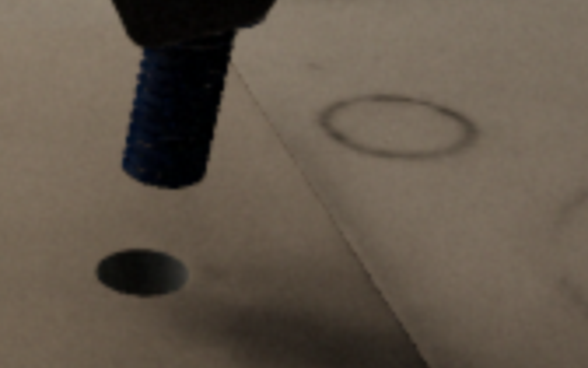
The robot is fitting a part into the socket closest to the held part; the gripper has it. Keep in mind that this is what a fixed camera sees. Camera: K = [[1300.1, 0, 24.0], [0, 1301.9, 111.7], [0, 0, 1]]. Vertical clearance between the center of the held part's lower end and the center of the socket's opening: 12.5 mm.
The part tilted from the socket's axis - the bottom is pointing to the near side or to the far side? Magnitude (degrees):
Far side, 2°

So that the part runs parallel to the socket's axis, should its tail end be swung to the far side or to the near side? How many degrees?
Far side, 2°

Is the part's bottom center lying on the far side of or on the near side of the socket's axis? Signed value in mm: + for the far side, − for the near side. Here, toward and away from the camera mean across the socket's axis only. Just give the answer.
-2.2

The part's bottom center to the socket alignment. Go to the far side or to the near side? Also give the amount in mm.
Far side, 2.2 mm

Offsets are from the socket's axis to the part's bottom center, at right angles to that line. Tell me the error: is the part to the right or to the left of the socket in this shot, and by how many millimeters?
To the right, 1.7 millimeters

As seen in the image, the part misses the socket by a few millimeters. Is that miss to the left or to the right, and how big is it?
To the right, 1.7 mm

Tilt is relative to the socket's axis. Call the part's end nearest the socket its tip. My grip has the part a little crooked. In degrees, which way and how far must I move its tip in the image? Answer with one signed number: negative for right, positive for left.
-8°
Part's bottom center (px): (163, 169)
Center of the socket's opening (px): (142, 271)
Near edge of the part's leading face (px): (162, 190)
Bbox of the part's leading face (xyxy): [121, 148, 204, 191]
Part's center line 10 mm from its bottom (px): (182, 75)
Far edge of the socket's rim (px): (143, 249)
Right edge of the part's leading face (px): (205, 176)
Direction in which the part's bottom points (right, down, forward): [-0.13, 0.89, 0.44]
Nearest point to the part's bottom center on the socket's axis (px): (146, 159)
